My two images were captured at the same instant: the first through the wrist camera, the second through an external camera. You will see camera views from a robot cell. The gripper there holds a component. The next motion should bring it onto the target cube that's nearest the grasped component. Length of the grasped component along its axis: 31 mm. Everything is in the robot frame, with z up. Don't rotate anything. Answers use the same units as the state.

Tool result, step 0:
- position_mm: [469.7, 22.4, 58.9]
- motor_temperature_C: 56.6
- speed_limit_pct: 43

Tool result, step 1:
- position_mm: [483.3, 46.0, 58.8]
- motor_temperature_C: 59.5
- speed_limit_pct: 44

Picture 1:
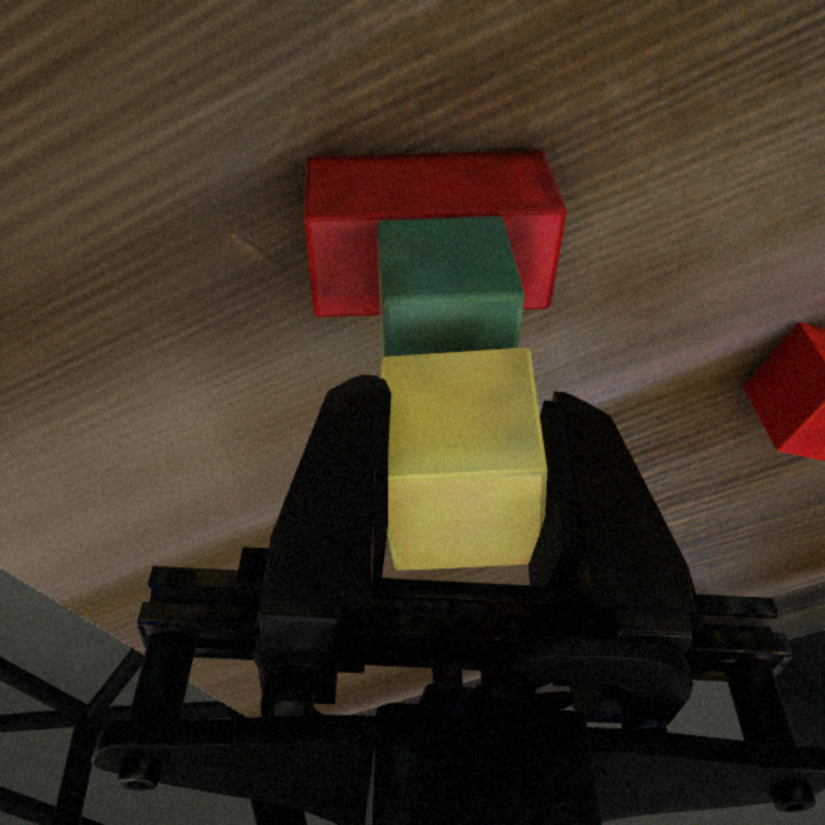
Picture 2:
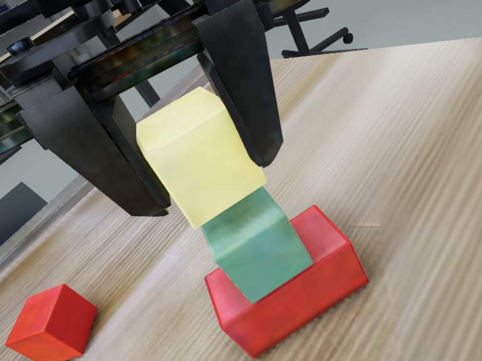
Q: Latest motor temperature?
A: 59.5 C
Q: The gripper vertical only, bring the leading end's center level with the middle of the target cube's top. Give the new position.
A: [483.3, 46.0, 47.1]
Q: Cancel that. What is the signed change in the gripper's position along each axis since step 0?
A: [13.6, 23.6, -0.1]
